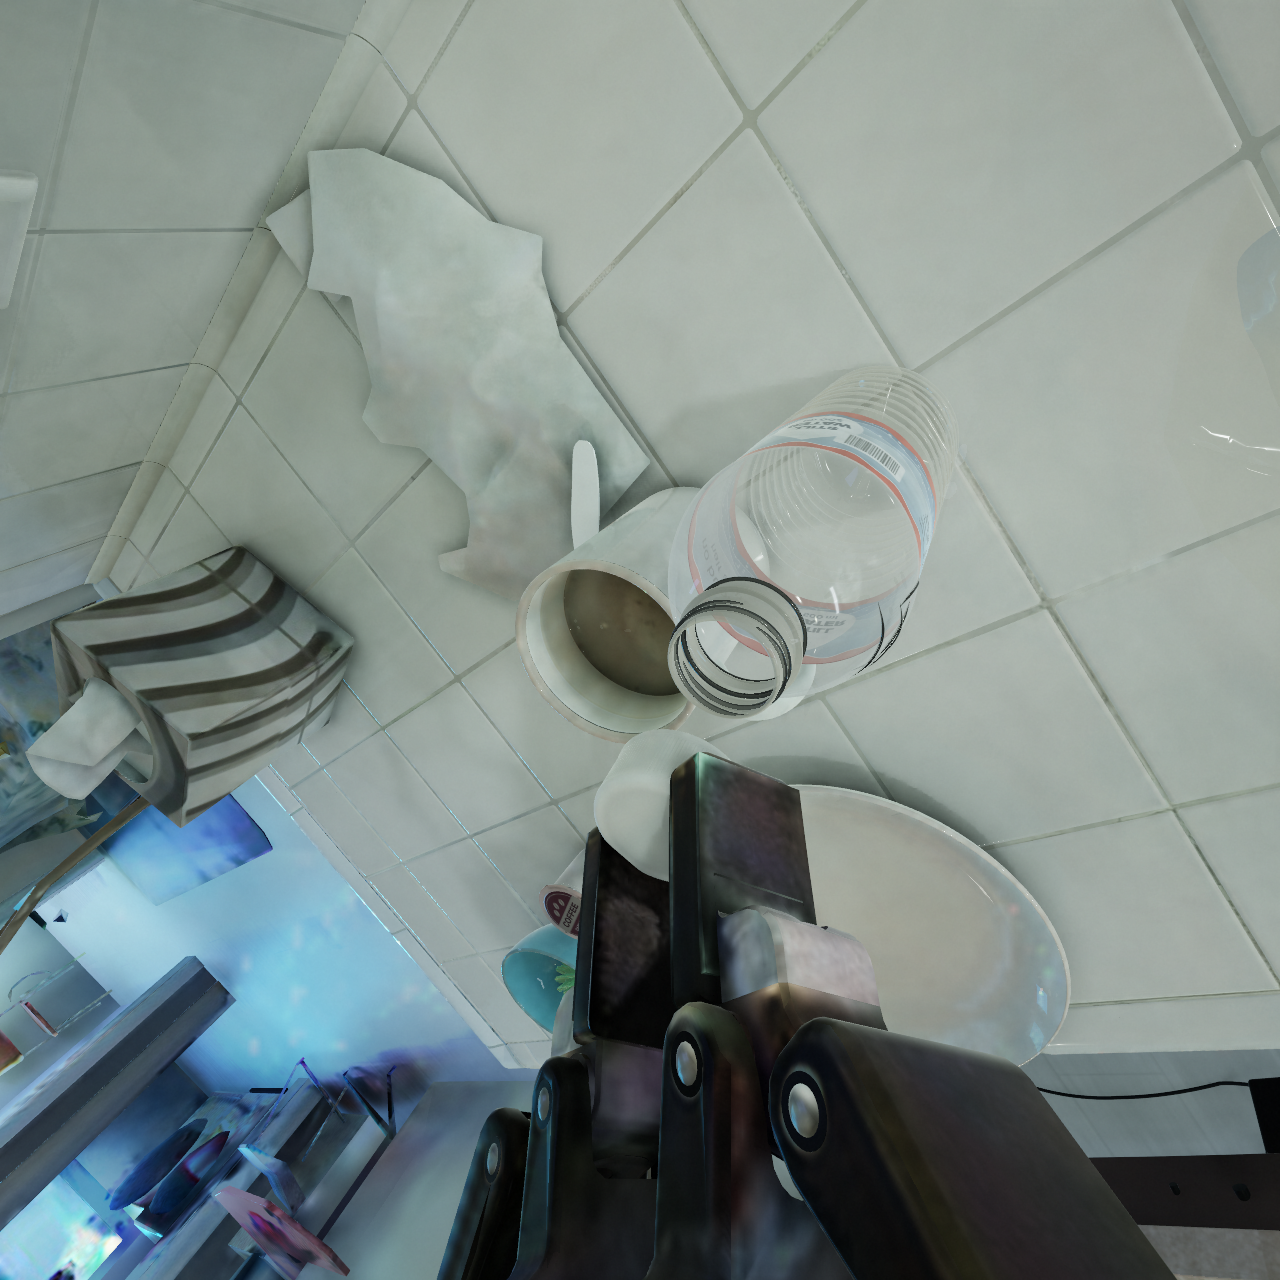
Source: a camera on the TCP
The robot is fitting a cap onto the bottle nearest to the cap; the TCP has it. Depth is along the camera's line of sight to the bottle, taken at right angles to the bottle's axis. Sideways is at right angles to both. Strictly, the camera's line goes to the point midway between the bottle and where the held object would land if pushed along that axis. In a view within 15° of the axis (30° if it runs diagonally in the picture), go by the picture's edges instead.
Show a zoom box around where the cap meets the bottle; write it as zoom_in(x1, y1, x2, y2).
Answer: zoom_in(490, 580, 850, 940)
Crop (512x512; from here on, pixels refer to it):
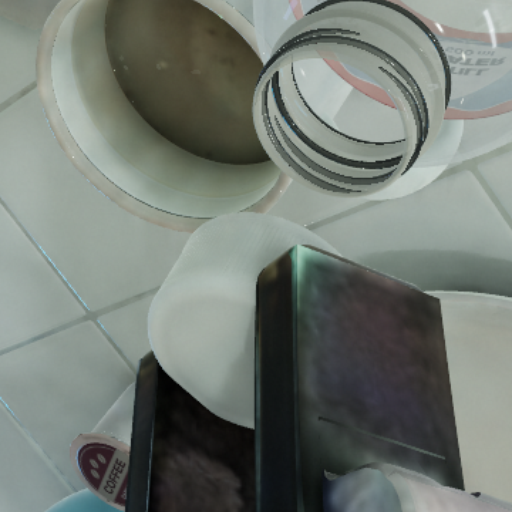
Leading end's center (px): (273, 290)
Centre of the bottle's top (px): (328, 128)
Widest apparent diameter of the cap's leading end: 200 px
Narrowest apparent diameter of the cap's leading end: 134 px
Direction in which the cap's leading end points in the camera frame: [0.39, -0.51, 0.77]
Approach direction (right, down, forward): [0.43, -0.46, 0.78]
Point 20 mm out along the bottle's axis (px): (274, 206)
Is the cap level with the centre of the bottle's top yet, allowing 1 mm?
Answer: No
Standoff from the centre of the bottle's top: 22 mm
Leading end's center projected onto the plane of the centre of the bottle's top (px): (329, 200)
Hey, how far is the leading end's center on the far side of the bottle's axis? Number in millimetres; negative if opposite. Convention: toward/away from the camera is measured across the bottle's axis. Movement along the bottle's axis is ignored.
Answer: 11
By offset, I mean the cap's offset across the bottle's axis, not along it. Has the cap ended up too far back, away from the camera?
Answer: Yes
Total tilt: 4 degrees
